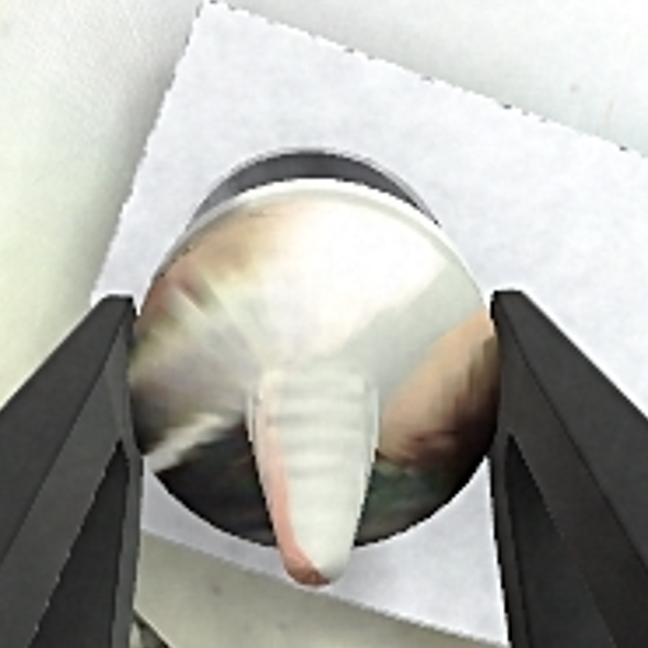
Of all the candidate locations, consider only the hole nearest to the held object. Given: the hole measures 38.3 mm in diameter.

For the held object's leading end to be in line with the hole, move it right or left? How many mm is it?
left, 0.1 mm
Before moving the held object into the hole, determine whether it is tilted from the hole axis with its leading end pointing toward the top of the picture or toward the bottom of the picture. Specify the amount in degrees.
up, 18°
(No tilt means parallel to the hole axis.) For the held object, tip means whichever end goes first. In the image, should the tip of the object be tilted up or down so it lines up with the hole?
down
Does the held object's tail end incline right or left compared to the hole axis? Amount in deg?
left, 1°
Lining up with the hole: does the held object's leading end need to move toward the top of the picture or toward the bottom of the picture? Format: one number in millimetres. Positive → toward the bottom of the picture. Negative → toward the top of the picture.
-3.9
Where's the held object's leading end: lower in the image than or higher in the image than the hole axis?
lower
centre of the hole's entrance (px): (309, 291)
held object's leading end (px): (313, 342)
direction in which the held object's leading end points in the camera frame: [-0.02, -0.15, 0.99]
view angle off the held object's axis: 24°
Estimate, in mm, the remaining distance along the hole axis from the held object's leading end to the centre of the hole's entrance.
Unclear when looking along the axis: probably 19 to 35 mm. A side view would help.
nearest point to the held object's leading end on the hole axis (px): (313, 306)
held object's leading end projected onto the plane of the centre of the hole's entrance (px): (310, 320)
